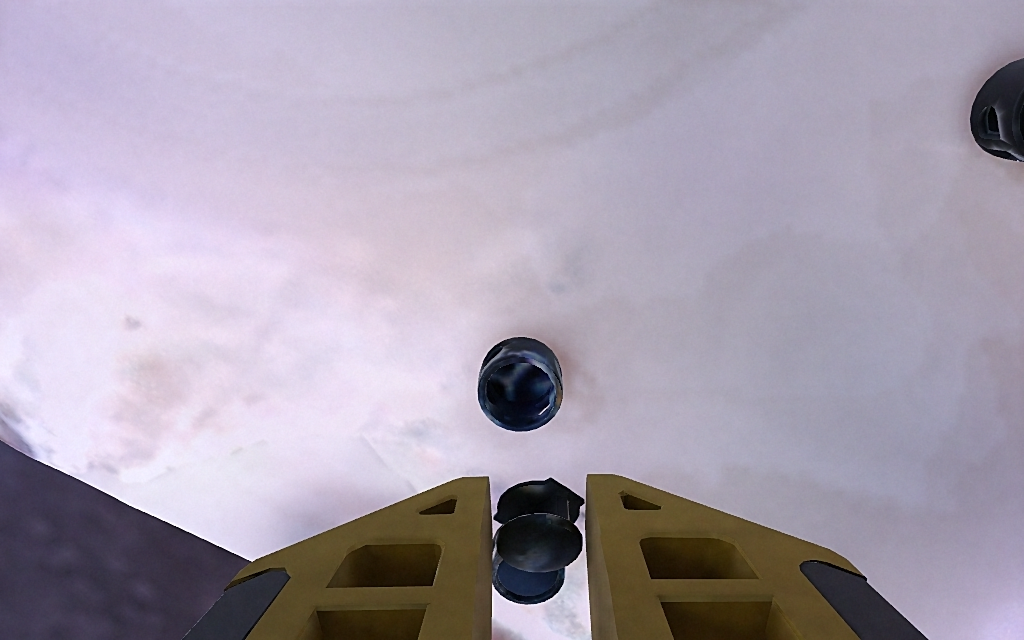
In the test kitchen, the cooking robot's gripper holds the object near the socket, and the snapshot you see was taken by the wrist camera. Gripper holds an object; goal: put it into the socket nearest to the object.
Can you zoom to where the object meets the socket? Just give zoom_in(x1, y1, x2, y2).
zoom_in(390, 270, 710, 590)
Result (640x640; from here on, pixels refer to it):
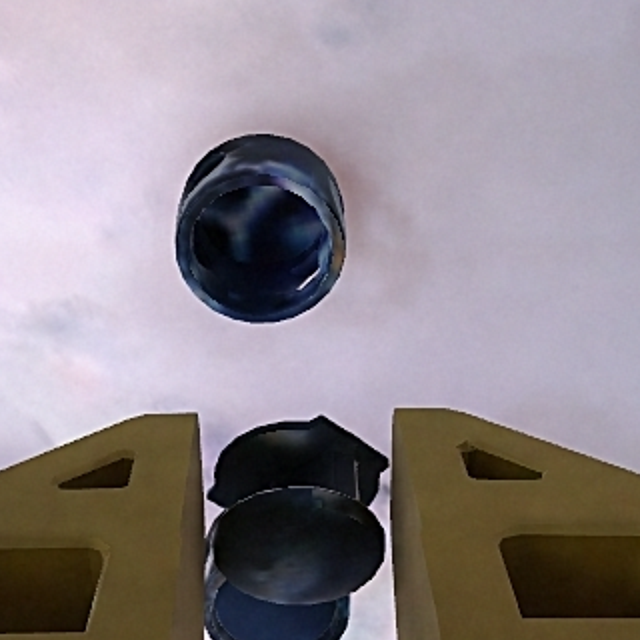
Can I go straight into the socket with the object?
No. Tilt the object's tail end 15° to the near side, pivoting on its leading end. Move the object 3.4 mm left and 8.2 mm to the near side. Then guide it straight in.
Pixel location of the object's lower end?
[296, 472]
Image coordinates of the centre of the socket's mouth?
[260, 251]
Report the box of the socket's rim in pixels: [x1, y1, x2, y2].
[189, 187, 330, 313]
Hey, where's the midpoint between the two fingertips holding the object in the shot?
[295, 450]
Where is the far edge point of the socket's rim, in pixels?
[259, 313]
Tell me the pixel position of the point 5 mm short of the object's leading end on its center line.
[298, 526]
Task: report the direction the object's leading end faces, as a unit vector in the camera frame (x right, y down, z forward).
[0.01, -0.59, 0.81]
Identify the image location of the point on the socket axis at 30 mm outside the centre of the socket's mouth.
[251, 447]
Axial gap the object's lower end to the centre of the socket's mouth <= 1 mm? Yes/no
no
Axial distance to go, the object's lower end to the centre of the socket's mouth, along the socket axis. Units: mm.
21.9 mm
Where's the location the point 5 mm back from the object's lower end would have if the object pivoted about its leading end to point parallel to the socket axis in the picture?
[297, 514]
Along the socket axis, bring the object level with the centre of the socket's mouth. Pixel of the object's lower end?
[294, 328]
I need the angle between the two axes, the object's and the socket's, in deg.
15°
